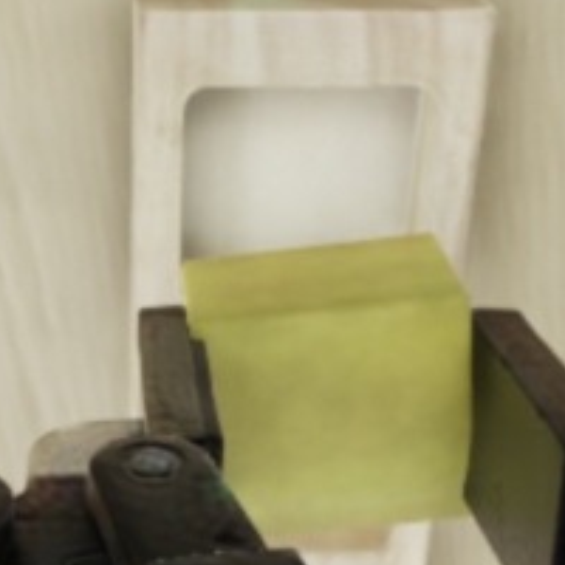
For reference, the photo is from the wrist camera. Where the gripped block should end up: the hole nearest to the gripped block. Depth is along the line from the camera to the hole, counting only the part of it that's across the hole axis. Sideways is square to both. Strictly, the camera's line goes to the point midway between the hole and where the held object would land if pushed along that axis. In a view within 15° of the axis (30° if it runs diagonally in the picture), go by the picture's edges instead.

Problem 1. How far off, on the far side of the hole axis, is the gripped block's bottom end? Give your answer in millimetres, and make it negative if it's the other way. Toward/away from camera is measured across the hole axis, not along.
-4.0
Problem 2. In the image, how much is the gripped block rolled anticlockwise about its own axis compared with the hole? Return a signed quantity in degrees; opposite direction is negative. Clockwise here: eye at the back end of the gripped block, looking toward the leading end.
8
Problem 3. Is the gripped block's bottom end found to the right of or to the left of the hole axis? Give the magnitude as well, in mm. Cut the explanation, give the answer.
left, 6.3 mm
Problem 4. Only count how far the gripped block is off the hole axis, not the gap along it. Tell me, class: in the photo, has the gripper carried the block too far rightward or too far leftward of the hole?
It has carried it too far leftward.
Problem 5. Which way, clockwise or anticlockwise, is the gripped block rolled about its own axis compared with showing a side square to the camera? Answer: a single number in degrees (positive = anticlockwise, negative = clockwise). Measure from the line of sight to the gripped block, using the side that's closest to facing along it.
-11
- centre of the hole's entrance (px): (304, 201)
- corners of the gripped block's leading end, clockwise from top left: (178, 258), (435, 227), (441, 438), (202, 463)
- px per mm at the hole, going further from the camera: 5.6
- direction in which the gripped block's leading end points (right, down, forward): [0.02, -0.42, 0.91]
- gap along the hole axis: 49.2 mm
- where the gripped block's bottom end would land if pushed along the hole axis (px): (258, 194)
